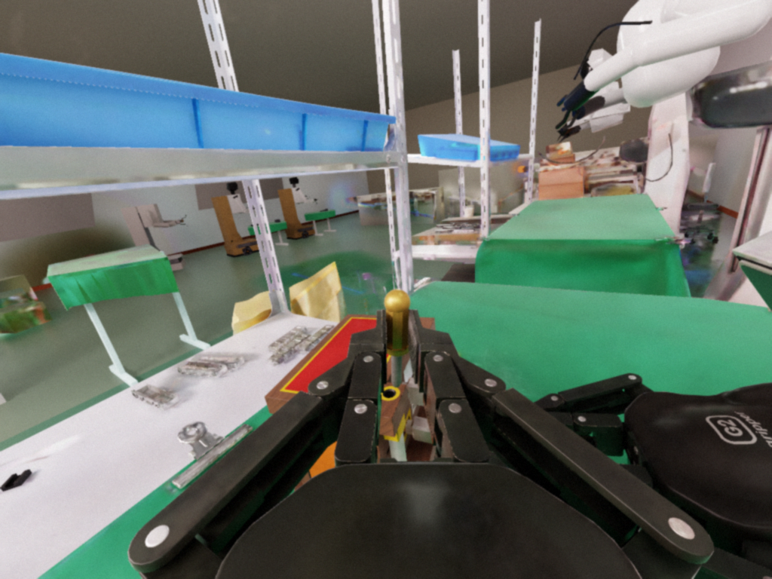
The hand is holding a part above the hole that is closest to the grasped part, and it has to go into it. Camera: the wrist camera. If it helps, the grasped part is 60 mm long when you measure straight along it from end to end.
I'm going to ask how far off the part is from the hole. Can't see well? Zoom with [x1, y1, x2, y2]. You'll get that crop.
[340, 330, 440, 430]
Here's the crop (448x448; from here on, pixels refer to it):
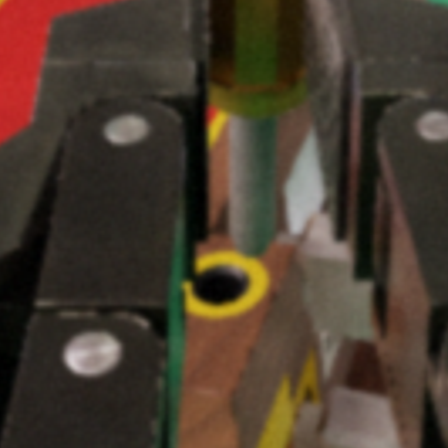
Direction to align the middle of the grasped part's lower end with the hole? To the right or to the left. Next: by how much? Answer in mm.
Left, 5 mm
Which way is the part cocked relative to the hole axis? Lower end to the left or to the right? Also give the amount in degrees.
Left, 6.8°
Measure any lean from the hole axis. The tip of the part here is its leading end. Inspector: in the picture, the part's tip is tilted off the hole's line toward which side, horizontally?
Left
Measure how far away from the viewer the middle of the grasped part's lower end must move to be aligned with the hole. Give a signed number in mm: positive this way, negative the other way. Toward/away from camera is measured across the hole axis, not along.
4
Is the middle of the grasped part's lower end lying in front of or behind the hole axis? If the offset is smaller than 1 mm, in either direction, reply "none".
In front
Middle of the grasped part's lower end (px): [251, 249]
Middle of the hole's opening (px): [220, 283]
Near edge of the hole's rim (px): [222, 302]
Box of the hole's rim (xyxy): [194, 266, 246, 302]
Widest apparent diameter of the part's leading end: 38 px
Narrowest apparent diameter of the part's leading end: 24 px
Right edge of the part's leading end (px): [270, 248]
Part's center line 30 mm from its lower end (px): [253, 46]
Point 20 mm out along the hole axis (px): [203, 159]
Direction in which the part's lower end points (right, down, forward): [0.00, 0.94, 0.33]
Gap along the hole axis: 8 mm
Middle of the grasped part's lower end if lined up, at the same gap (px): [214, 237]
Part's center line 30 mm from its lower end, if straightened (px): [225, 49]
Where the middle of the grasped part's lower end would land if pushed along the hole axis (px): [257, 296]
